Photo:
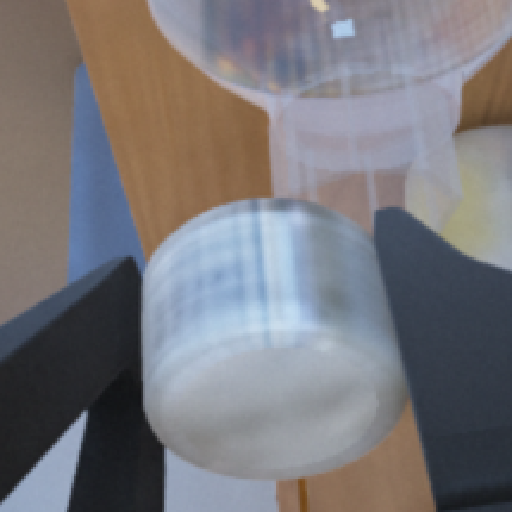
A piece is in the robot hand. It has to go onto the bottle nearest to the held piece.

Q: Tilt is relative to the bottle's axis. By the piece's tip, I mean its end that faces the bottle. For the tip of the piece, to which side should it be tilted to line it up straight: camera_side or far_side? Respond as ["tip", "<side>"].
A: ["tip", "camera_side"]
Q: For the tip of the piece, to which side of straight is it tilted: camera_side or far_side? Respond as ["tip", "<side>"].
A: ["tip", "far_side"]
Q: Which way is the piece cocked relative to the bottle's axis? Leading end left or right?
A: Left
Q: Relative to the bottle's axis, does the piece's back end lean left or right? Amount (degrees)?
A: Right, 2 deg
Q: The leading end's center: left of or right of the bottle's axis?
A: Left
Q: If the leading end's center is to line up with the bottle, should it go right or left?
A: Right
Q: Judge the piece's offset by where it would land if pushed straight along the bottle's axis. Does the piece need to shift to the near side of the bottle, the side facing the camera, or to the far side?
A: far
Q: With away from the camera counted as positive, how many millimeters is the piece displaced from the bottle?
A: -6.4 mm
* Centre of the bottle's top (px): (368, 212)
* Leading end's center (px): (265, 276)
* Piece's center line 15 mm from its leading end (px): (274, 378)
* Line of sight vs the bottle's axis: 62 deg
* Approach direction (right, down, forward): [-0.03, -0.83, 0.55]
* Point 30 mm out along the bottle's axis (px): (397, 446)
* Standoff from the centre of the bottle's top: 10.6 mm
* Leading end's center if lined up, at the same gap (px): (377, 288)
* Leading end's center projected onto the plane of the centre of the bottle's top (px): (259, 198)
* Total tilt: 17 deg
